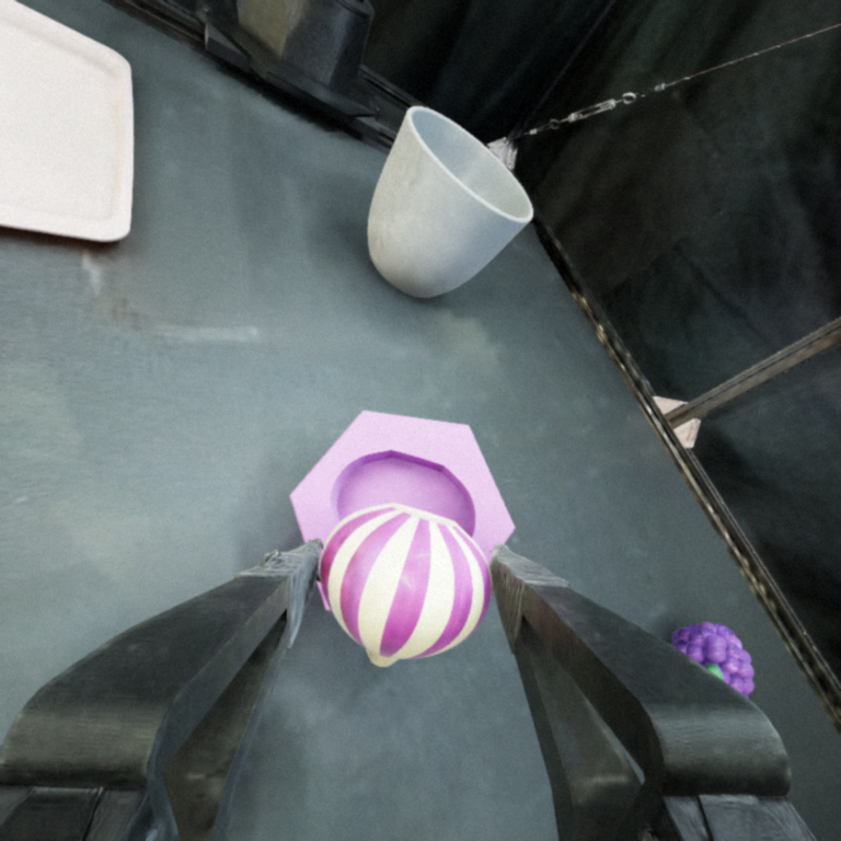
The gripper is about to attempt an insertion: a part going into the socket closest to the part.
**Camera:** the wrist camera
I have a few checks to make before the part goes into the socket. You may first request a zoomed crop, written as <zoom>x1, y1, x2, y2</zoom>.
<zoom>190, 360, 640, 810</zoom>
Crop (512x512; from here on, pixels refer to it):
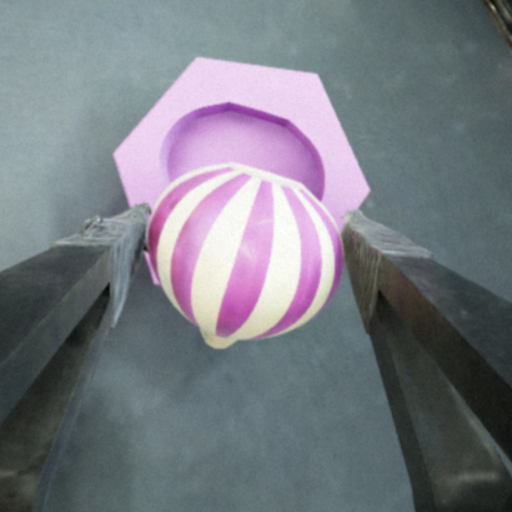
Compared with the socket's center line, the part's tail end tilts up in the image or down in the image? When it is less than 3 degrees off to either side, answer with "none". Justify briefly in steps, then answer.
Leading end at [244, 243]
30 mm back along its center line: [247, 280]
If it were straight, that would be at [243, 254]
The difference has a component of 26.9 px down in the image
At about 4.65 px/mm, that's 26.9 / 4.65 = 5.8 mm
Its tail end leans asin(5.8 / 30) = 11° that way, so its leading end points up in the image
Answer: down
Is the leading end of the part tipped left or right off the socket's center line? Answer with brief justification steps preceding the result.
Leading end at [244, 243]
30 mm back along its center line: [247, 280]
If it were straight, that would be at [243, 254]
The difference has a component of 4.9 px right
At about 4.33 px/mm, that's 4.9 / 4.33 = 1.1 mm
Its tail end leans asin(1.1 / 30) = 2° that way, so its leading end points left
Answer: left
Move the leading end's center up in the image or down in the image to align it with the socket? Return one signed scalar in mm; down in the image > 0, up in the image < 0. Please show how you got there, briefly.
Leading end at [244, 243], socket at [241, 172]
Gap along the axis ≈ 28.9 mm
Pushed straight in, it lands at [245, 236]
Its miss has a component of 64.6 px down in the image
Scale that way ≈ 2.89 px/mm
Offset = 64.6 / 2.89 = 22.4 mm
Answer: -22.4
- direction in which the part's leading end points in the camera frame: [-0.06, 0.09, 0.99]
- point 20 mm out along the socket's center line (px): [239, 168]
